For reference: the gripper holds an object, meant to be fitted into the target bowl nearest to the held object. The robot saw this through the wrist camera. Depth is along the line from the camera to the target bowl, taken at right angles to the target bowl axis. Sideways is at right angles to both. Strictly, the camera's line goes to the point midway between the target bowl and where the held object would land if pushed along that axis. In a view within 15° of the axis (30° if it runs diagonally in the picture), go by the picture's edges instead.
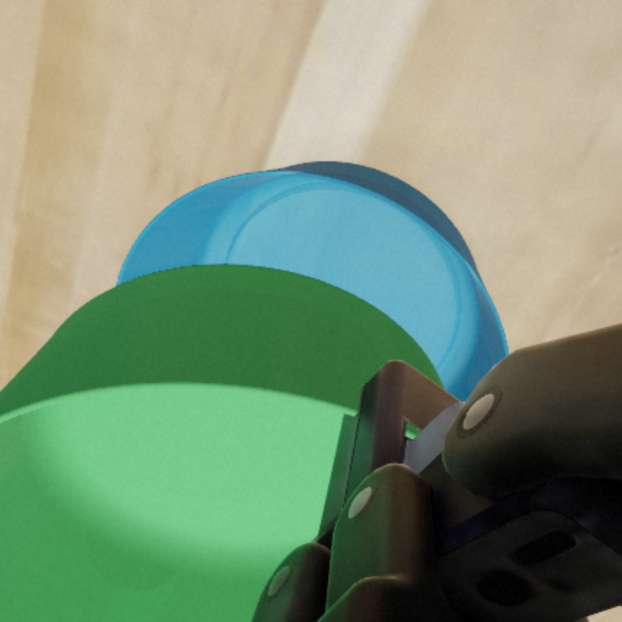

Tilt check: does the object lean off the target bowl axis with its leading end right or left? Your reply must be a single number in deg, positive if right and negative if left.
-16

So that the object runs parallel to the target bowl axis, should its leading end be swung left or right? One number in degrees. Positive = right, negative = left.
16

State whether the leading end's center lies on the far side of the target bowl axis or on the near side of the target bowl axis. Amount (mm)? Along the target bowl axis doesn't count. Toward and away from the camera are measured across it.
near side, 10.2 mm

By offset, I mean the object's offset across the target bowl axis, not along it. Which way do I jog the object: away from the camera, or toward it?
away

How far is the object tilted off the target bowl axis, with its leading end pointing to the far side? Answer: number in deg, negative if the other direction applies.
-4

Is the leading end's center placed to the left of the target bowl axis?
yes

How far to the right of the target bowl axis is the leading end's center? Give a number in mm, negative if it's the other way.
-6.6
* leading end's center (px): (245, 426)
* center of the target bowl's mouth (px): (301, 374)
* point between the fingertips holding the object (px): (422, 419)
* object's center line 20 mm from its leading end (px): (237, 492)
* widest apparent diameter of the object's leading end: 407 px
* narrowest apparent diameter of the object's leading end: 277 px
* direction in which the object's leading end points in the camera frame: [0.02, -0.72, 0.69]
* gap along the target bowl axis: 43.8 mm
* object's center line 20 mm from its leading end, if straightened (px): (215, 478)
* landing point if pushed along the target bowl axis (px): (295, 337)
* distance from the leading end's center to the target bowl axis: 12.1 mm
